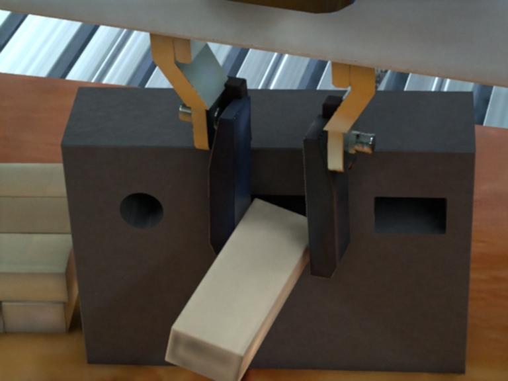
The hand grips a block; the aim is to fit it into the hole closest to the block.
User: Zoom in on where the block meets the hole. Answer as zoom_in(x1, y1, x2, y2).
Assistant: zoom_in(100, 80, 400, 380)
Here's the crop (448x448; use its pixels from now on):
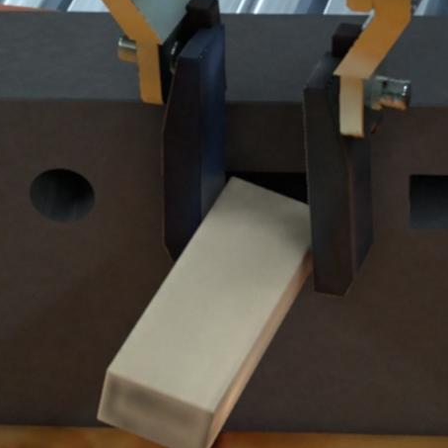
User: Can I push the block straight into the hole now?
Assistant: Not yet. Swing the block's rear end 15.5° right, pivoting on its leading end. Roll it 13.1° counterclockwise, as seen from its rear end. Move the block 3.6 mm left and 1.3 mm farther from the camera. Then push it straight in.
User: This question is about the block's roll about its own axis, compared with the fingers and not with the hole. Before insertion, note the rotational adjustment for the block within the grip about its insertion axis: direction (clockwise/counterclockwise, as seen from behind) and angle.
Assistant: Counterclockwise, 14.3°
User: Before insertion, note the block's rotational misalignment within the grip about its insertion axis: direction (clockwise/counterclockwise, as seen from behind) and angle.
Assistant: Clockwise, 14.3°
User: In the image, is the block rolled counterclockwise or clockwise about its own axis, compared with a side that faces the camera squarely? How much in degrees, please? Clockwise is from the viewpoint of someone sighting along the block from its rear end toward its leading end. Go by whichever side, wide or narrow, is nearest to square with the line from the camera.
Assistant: Counterclockwise, 13.3°
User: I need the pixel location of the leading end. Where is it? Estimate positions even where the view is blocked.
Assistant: (274, 218)
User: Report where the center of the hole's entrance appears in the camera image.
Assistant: (261, 199)
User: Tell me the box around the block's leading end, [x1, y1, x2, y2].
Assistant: [220, 174, 330, 260]
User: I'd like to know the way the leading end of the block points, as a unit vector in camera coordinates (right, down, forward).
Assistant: [0.34, -0.53, 0.78]
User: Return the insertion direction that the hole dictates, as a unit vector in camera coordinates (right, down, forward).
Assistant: [0.08, -0.57, 0.82]
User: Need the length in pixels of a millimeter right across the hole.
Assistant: 4.3
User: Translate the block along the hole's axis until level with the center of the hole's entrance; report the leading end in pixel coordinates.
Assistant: (277, 196)
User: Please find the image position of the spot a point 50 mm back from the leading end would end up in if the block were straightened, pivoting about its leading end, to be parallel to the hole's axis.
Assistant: (259, 356)
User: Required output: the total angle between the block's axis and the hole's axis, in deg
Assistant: 15.5°
